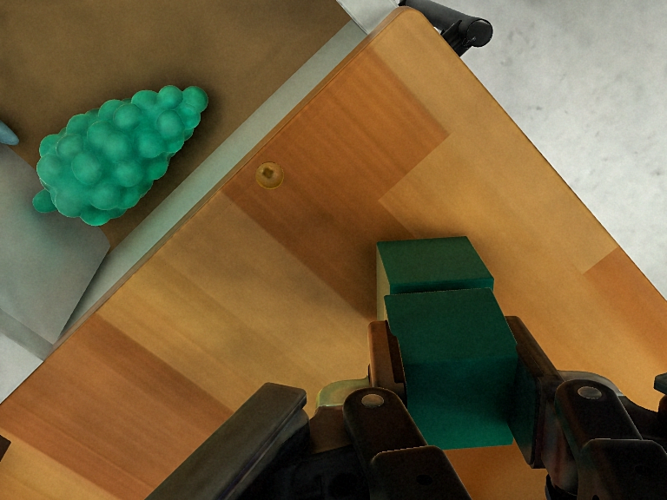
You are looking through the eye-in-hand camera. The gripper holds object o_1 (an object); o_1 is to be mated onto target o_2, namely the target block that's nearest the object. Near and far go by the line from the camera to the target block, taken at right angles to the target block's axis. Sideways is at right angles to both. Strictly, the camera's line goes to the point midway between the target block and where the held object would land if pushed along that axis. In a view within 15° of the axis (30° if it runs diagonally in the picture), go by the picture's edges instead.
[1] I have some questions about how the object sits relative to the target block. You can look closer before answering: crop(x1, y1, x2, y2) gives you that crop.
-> crop(330, 220, 560, 450)
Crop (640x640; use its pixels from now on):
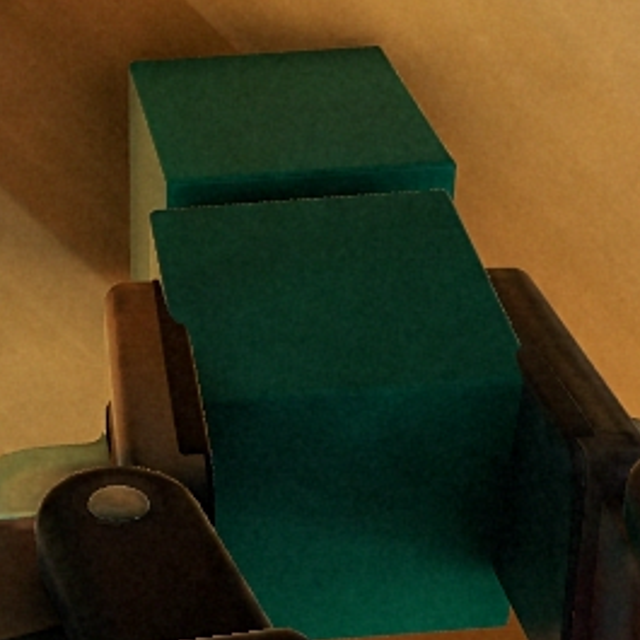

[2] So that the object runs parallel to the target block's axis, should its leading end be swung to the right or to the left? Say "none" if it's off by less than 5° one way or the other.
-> none

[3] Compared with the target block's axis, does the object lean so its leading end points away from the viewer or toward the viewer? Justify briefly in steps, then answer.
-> If it were straight, the object would be seen about 35° from end-on
It's seen about 39° from end-on
Its back end leans 39 - 35 = 4° away from the viewer, so its leading end points toward the viewer
Answer: Toward

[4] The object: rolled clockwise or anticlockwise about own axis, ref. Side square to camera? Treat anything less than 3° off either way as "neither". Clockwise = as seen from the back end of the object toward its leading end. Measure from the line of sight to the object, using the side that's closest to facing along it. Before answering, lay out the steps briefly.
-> Across its leading end, its midline runs from [150, 327] to [438, 306]
Square to the camera, that would run from [155, 356] to [436, 277]
So it's rolled about 15° clockwise
Answer: Clockwise

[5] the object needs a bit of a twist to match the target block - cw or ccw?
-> cw

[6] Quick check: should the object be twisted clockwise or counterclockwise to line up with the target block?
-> clockwise

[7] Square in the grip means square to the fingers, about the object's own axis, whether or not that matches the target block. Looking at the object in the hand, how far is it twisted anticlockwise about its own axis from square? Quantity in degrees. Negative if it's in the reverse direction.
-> +2

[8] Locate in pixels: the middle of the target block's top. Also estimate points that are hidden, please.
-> [307, 296]

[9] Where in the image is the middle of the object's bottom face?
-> [294, 317]

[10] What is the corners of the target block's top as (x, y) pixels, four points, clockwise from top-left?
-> [168, 179], [459, 162], [436, 404], [164, 422]

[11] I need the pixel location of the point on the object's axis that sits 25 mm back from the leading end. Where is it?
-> [346, 488]

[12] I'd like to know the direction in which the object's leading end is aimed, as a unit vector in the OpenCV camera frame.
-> [-0.04, -0.49, 0.87]

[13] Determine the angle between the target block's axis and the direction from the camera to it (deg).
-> 35°

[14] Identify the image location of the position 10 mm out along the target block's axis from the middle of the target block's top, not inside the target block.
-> [330, 351]

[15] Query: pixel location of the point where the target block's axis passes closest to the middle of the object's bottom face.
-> [315, 315]

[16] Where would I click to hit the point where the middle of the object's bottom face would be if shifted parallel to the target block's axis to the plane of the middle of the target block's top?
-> [287, 298]

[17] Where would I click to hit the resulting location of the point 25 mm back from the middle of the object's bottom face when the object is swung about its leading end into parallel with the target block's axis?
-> [356, 471]
